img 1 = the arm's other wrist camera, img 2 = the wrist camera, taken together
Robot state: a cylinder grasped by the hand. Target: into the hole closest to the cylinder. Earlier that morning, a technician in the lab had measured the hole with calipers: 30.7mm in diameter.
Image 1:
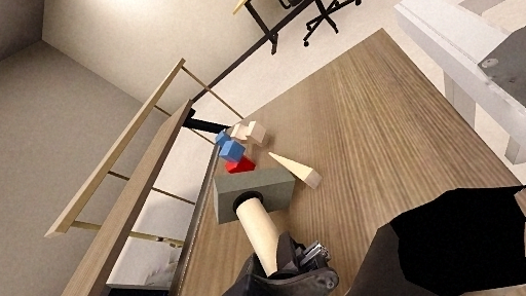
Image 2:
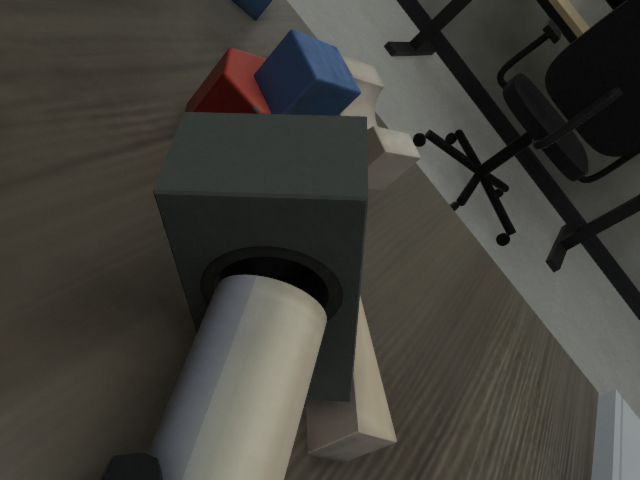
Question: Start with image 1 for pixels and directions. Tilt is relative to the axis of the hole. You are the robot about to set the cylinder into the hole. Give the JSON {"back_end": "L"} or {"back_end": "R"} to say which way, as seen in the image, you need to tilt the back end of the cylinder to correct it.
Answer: {"back_end": "L"}
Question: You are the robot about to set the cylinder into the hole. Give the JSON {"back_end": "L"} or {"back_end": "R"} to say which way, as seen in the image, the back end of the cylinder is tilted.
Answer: {"back_end": "R"}
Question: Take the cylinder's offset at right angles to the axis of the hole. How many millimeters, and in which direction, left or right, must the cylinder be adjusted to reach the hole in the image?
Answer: 2.0 mm, right
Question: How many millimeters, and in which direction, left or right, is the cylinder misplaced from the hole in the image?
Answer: 2.0 mm, left
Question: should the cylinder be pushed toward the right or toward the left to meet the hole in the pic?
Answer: toward the right
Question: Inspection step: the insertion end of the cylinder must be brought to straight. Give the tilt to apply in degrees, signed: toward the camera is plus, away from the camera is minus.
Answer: -15°
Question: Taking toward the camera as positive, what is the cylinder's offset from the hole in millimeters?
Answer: 1.7 mm
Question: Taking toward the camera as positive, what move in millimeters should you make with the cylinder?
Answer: -1.7 mm
